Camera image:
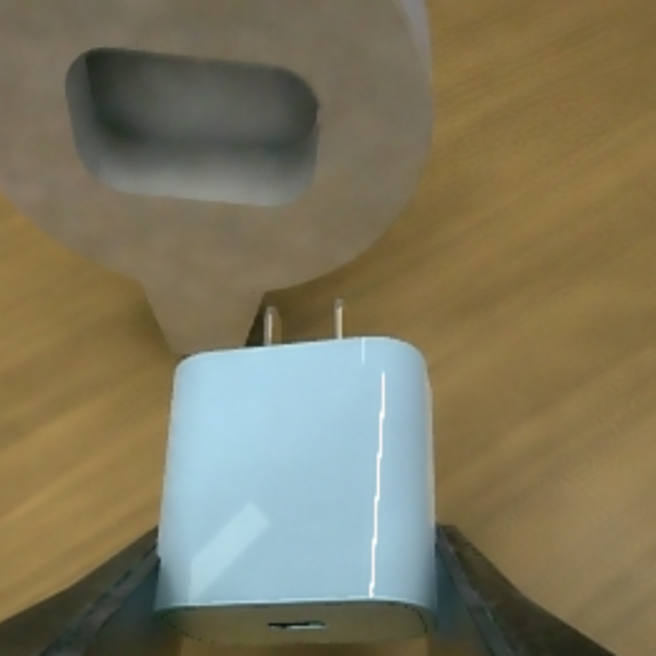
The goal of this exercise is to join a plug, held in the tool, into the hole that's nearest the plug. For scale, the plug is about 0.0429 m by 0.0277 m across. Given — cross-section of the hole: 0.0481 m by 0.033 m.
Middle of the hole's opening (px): [195, 134]
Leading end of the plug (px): [307, 307]
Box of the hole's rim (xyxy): [65, 47, 320, 206]
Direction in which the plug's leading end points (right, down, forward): [0.02, -0.92, 0.38]
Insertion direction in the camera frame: [0.02, -0.87, 0.49]
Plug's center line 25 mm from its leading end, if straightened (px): [302, 422]
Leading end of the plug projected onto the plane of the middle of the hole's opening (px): [314, 166]
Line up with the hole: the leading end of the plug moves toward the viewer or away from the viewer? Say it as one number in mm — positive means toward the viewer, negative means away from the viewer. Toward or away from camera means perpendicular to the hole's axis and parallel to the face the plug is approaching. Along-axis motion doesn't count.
3.7
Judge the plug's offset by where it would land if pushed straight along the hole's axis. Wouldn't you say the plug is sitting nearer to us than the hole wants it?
No
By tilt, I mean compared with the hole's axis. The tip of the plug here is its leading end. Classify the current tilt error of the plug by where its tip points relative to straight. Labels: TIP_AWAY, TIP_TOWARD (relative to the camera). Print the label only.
TIP_TOWARD
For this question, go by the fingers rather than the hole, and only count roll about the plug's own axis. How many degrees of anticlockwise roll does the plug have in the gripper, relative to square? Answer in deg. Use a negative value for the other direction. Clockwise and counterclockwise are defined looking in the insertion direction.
11
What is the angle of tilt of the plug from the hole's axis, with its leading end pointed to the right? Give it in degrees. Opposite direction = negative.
-1
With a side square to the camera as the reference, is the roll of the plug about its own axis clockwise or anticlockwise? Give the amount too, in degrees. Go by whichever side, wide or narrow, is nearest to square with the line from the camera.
15 degrees anticlockwise
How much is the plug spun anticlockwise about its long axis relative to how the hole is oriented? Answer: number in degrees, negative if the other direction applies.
18
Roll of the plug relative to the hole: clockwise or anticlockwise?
Anticlockwise
